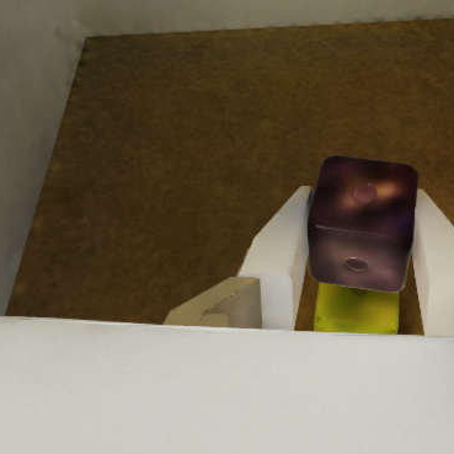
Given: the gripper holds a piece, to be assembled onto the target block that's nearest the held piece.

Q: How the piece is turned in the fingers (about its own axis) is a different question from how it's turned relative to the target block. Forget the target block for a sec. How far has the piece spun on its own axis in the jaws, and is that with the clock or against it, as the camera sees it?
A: 7 degrees with the clock
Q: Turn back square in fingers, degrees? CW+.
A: -7°
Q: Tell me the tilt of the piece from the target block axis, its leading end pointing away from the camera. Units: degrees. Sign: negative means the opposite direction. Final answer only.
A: 0
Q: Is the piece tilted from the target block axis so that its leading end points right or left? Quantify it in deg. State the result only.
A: 1 degree right
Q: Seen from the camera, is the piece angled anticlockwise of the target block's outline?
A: No
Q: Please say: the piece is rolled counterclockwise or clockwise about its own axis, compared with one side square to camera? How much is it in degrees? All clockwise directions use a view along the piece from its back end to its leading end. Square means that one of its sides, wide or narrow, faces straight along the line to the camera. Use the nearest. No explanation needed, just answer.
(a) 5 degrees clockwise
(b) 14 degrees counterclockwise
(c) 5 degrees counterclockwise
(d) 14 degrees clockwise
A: a
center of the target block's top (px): (358, 286)
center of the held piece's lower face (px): (361, 250)
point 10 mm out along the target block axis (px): (359, 274)
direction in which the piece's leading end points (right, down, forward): [-0.01, 0.67, 0.74]
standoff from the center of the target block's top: 28.0 mm
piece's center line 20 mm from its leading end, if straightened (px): (364, 220)
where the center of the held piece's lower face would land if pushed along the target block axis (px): (358, 285)
